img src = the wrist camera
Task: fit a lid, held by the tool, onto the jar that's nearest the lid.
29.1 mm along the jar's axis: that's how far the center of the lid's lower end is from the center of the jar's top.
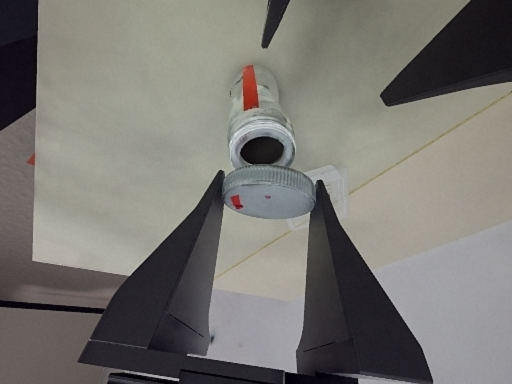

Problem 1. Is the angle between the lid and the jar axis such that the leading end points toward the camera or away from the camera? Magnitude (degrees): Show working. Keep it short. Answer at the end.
If it were straight, the lid would be seen about 47° from end-on
It's seen about 63° from end-on
Its rear end leans 63 - 47 = 16° away from the camera, so its leading end points toward the camera
Answer: 16° toward
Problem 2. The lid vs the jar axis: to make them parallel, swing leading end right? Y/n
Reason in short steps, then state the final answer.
Leading end at (268, 188)
10 mm back along its center line: (267, 204)
If it were straight, that would be at (270, 201)
The difference has a component of 3.6 px left
At about 1.8 px/mm, that's 3.6 / 1.8 = 2.0 mm
Its rear end leans asin(2.0 / 10) = 12° that way, so its leading end points right
Answer: no
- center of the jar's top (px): (262, 157)
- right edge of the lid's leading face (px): (315, 190)
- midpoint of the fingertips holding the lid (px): (271, 182)
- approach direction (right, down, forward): [-0.06, -0.74, 0.67]
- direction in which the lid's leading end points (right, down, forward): [0.10, -0.90, 0.43]
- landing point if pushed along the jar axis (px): (264, 157)
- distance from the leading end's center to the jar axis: 0.9 mm
